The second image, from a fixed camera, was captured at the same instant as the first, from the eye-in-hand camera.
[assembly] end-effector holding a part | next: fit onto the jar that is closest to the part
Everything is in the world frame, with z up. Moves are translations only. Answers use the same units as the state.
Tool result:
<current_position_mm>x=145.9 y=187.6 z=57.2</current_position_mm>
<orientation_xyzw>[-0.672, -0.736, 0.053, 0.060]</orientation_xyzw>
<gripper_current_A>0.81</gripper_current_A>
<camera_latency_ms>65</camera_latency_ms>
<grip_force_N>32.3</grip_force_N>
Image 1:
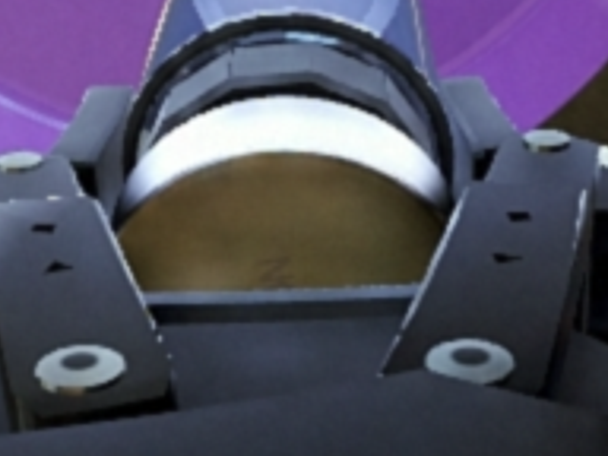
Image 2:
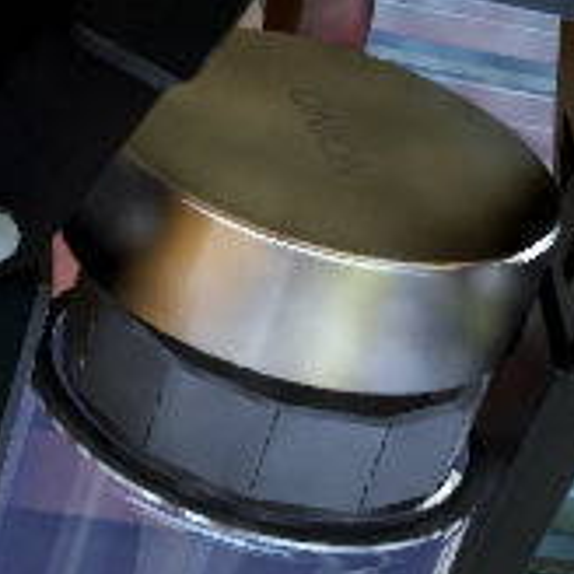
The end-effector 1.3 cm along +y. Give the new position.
x=145.9 y=200.6 z=57.2
